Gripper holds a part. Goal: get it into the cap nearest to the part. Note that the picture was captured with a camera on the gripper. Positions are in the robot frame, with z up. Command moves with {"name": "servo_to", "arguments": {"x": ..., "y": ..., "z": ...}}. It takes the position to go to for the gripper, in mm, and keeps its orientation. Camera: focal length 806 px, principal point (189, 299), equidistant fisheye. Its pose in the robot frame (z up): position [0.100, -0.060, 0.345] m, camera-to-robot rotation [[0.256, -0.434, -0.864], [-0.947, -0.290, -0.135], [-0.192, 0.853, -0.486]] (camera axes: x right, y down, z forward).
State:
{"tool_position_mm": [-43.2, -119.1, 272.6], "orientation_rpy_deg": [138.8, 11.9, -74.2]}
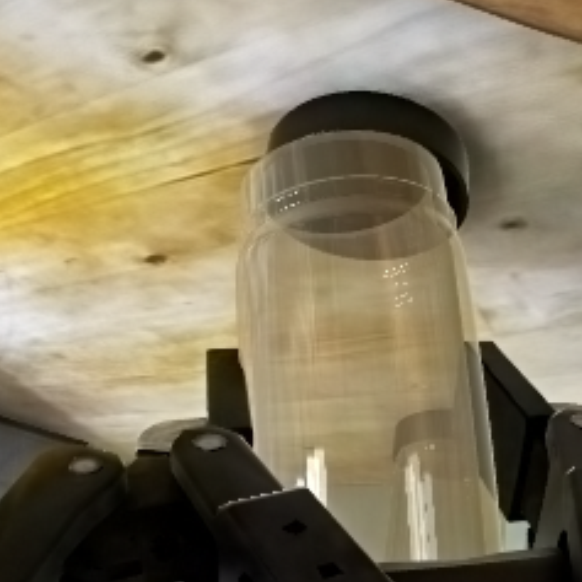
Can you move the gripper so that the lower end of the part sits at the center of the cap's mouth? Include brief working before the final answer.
Now at [-43.2, -119.1, 272.6]
Move by [-8.4, -8.8, -6.1]
x: -43.2 - 8.4 = -51.6
y: -119.1 - 8.8 = -127.9
z: 272.6 - 6.1 = 266.5
Final answer: {"name": "servo_to", "arguments": {"x": -51.6, "y": -127.9, "z": 266.5}}
